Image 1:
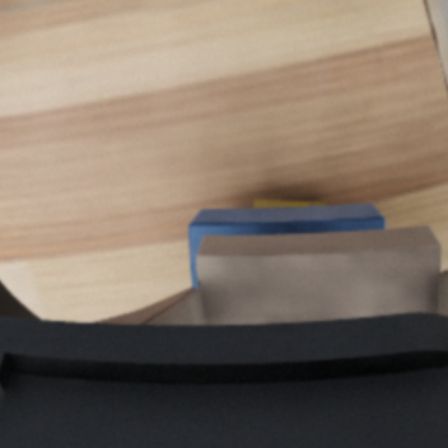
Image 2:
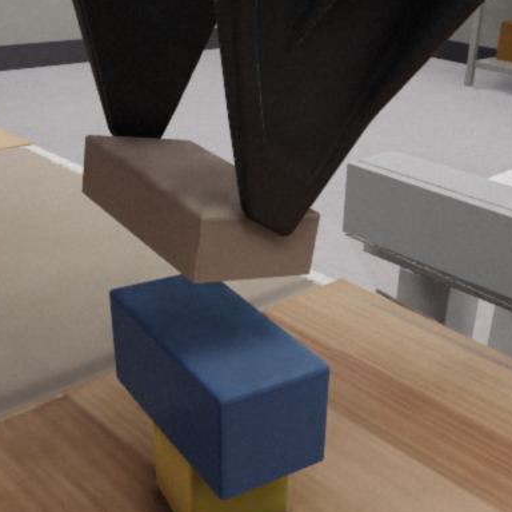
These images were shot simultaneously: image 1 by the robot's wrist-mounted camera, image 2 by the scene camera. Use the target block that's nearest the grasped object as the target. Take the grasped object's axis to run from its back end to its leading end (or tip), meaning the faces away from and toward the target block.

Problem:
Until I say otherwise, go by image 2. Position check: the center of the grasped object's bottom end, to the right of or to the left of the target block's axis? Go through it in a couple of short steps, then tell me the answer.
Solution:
Leading end at (188, 230), target block at (211, 323)
Gap along the axis ≈ 21.0 mm
Pushed straight on, it lands at (191, 311)
Its miss has a component of 20.6 px to the left
Scale that way ≈ 4.24 px/mm
Offset = 20.6 / 4.24 = 4.9 mm
=> left
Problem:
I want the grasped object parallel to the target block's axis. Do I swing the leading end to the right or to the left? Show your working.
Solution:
Leading end at (188, 230)
10 mm back along its center line: (193, 187)
If it were straight, that would be at (186, 187)
The difference has a component of 6.2 px to the right
At about 4.56 px/mm, that's 6.2 / 4.56 = 1.4 mm
Its back end leans asin(1.4 / 10) = 8° that way, so its leading end points to the left
=> right
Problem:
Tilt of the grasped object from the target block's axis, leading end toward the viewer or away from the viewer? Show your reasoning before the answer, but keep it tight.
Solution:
If it were straight, the grasped object would be seen about 68° from end-on
It's seen about 72° from end-on
Its back end leans 72 - 68 = 4° away from the viewer, so its leading end points toward the viewer
=> toward
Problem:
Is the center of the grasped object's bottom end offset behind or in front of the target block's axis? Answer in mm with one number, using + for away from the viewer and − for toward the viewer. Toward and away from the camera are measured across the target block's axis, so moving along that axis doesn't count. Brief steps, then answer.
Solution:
Image 2: leading end at (188, 230), target block at (211, 323)
Image 1: leading end at (318, 281), target block at (288, 267)
Let g be the gap along the axis, d the offset away from image 2's camera, and s the offset to the right in image 2
s ≈ -4.8 mm
In image 2 it looks 21.3 mm out along the axis: 0.88 g + 0.48 d + 0.01 s = 21.3
In image 1 it looks 7.7 mm across the axis (right is positive): 0.89 d - 0.46 s = 7.7
Solving: g = 20.9 mm, d = 6.2 mm
=> 6.2
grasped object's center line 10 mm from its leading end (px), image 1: (320, 297)
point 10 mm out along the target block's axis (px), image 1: (288, 276)
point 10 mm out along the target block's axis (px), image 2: (211, 285)
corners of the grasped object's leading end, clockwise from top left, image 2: (80, 191), (184, 191), (311, 274), (193, 284)
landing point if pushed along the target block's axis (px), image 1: (314, 261)
